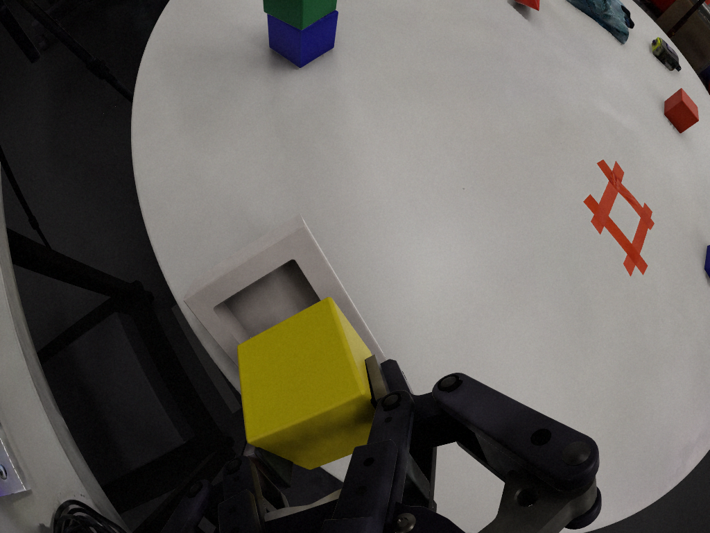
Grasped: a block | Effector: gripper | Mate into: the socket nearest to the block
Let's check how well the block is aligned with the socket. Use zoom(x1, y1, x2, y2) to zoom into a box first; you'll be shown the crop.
zoom(120, 170, 460, 510)
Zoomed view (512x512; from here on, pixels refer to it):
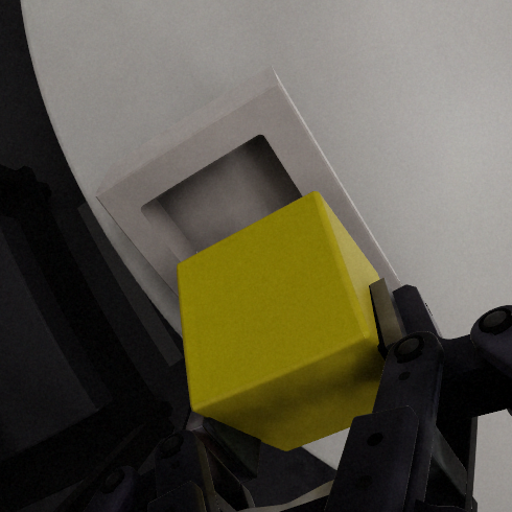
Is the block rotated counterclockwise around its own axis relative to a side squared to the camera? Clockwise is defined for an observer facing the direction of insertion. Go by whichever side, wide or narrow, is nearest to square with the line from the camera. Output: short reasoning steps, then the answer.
Across its leading end, its midline runs from (219, 301) to (350, 234)
Square to the camera, that would run from (208, 288) to (356, 249)
So it's rolled about 19° counterclockwise
=> Yes
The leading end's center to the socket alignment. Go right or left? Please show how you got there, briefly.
Leading end at (282, 269), socket at (238, 228)
Gap along the axis ≈ 21.4 mm
Pushed straight in, it lands at (275, 237)
Its miss has a component of 35.6 px right
Scale that way ≈ 2.82 px/mm
Offset = 35.6 / 2.82 = 12.6 mm
=> Left
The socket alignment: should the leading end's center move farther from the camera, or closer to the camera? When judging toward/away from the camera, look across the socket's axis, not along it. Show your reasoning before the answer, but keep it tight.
Leading end at (282, 269), socket at (238, 228)
Gap along the axis ≈ 21.4 mm
Pushed straight in, it lands at (275, 237)
Its miss has a component of 14.3 px farther from the camera
Scale that way ≈ 2.49 px/mm
Offset = 14.3 / 2.49 = 5.7 mm
=> Closer
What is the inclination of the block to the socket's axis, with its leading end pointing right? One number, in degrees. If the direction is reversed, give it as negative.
-4
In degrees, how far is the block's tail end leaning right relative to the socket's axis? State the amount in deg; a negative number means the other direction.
+4
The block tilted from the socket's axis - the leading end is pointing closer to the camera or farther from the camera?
Closer
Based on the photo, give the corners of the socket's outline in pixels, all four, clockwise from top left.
(138, 208), (262, 132), (334, 245), (220, 309)
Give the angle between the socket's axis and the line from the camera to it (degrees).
28
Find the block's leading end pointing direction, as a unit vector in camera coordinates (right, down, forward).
[-0.29, -0.59, 0.75]
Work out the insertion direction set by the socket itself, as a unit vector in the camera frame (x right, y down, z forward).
[-0.23, -0.32, 0.92]
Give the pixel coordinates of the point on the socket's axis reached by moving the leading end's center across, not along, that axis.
(241, 259)
